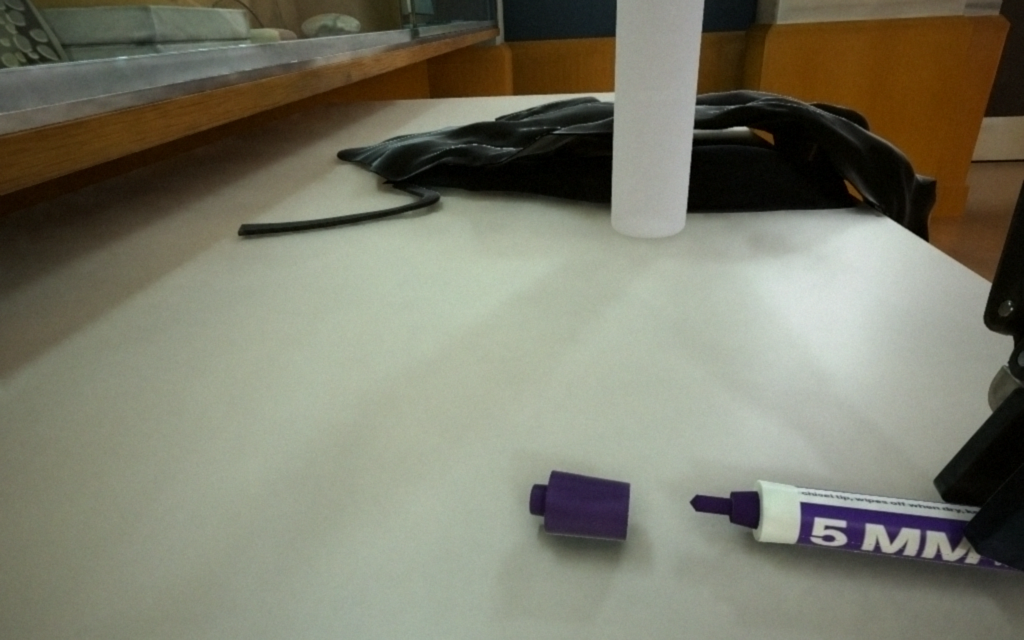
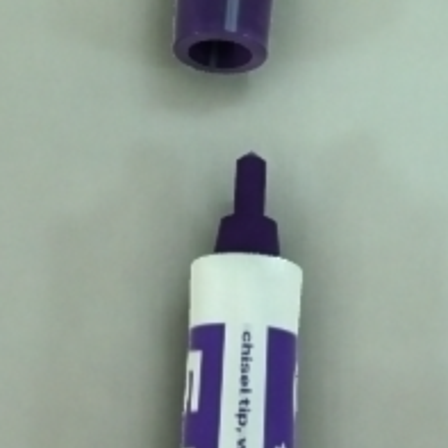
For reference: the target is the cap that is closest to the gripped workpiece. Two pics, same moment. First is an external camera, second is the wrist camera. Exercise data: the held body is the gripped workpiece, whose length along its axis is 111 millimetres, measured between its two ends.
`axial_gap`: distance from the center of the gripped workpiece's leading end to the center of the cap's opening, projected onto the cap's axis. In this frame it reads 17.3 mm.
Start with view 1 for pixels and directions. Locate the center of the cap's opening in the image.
(628, 511)
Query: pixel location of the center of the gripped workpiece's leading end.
(689, 502)
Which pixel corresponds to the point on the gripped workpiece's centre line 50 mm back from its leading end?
(872, 523)
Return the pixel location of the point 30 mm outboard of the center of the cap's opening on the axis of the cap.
(735, 525)
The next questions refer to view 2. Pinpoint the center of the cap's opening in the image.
(219, 54)
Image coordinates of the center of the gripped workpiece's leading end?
(251, 150)
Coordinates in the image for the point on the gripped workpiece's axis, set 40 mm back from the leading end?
(239, 413)
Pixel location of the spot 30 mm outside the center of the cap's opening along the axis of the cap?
(205, 224)
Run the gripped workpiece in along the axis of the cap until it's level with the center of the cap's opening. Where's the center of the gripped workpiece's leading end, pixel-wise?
(257, 55)
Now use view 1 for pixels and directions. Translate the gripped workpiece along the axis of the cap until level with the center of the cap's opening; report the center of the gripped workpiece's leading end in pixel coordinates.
(630, 494)
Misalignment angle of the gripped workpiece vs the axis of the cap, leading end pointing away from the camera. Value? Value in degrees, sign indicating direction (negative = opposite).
-1
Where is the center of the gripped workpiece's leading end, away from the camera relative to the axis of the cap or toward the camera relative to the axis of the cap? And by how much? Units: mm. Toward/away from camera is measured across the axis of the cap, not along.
away, 4.3 mm
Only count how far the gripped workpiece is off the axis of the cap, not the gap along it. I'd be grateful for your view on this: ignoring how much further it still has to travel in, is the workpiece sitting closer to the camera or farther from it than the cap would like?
farther
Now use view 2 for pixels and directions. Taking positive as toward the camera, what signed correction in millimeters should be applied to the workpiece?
-0.7 mm
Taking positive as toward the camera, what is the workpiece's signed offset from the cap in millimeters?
+0.7 mm
